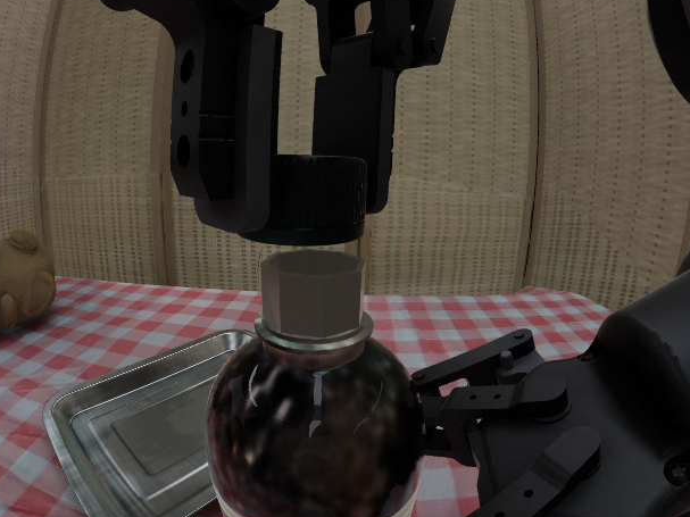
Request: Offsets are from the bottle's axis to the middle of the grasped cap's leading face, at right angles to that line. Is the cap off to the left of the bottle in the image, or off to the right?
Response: It's off to the left.
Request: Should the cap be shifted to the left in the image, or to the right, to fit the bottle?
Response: It should be shifted to the right.
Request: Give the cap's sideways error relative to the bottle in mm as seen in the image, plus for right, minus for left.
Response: -3.3 mm
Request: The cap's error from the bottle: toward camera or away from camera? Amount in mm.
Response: Away from camera, 2.8 mm.
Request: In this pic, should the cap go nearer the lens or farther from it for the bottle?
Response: Nearer
